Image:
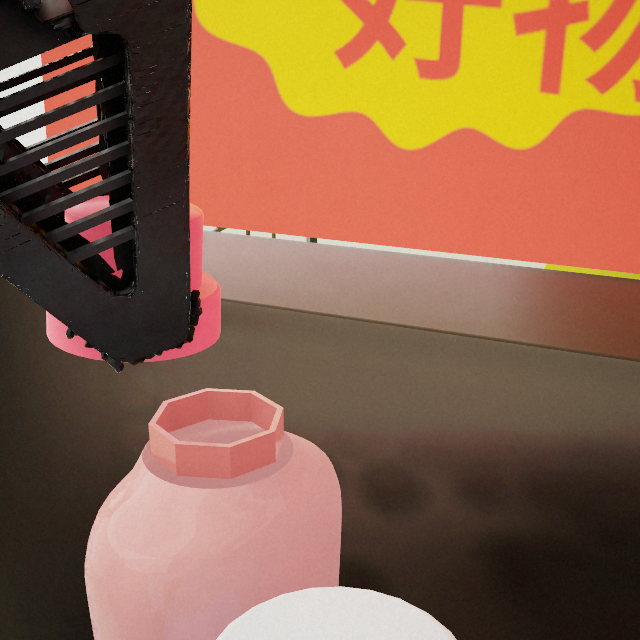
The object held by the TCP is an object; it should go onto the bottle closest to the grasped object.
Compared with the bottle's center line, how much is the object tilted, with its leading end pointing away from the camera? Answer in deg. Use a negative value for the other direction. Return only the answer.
0
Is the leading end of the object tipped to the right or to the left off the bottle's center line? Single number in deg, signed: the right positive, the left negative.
-4
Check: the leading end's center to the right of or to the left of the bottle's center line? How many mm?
17 mm left
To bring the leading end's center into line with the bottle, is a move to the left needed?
No
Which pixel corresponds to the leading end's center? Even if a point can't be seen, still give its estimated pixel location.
x=135, y=330
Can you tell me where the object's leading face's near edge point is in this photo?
x=133, y=362
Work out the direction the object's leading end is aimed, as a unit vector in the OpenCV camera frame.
[-0.07, 0.94, 0.33]
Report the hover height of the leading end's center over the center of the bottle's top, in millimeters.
22
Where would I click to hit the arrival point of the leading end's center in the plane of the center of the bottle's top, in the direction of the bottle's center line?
x=142, y=421
